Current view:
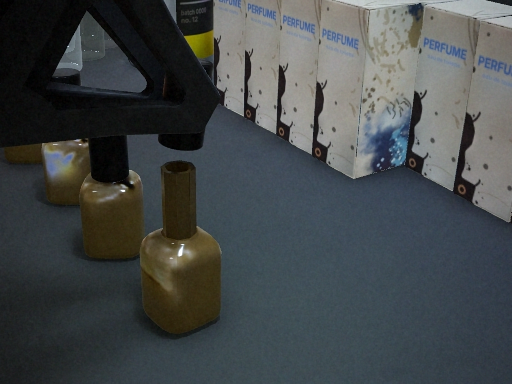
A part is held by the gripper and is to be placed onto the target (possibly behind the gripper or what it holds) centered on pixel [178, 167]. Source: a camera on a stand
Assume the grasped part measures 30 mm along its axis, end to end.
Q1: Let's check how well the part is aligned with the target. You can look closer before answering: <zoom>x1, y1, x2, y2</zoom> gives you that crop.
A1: <zoom>120, 100, 220, 200</zoom>
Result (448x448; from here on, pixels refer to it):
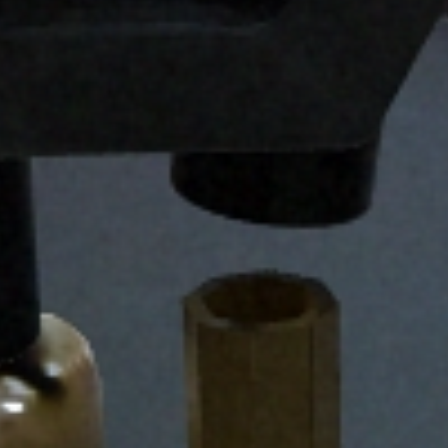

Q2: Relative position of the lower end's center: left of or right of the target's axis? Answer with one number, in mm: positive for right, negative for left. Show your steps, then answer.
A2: Lower end at [270, 198], target at [260, 300]
Gap along the axis ≈ 5.7 mm
Pushed straight on, it lands at [272, 267]
Its miss has a component of 13.2 px right
Scale that way ≈ 13.03 px/mm
Offset = 13.2 / 13.03 = 1.0 mm
So: 1.0

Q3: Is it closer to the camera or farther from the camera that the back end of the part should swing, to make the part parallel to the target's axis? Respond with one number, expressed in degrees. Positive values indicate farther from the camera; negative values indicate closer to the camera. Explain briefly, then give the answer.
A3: Lower end at [270, 198]
10 mm back along its center line: [285, 74]
If it were straight, that would be at [267, 76]
The difference has a component of 3.5 px farther from the camera
At about 4.51 px/mm, that's 3.5 / 4.51 = 0.8 mm
Its back end leans asin(0.8 / 10) = 5° that way, so its lower end points closer to the camera
So: -5

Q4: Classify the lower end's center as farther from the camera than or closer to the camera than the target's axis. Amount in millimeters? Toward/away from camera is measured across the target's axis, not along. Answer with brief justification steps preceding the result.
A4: Lower end at [270, 198], target at [260, 300]
Gap along the axis ≈ 5.7 mm
Pushed straight on, it lands at [272, 267]
Its miss has a component of 33.5 px farther from the camera
Scale that way ≈ 5.21 px/mm
Offset = 33.5 / 5.21 = 6.4 mm
So: farther, 6.4 mm

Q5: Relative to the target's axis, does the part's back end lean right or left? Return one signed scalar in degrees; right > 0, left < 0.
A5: 8

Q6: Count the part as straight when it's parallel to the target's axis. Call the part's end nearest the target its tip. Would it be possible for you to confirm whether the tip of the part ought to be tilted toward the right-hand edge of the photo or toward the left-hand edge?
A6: It ought to be tilted toward the right-hand edge.

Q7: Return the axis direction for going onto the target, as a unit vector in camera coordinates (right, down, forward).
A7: [-0.02, 0.90, 0.44]

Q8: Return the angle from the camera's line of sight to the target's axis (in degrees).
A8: 66 degrees
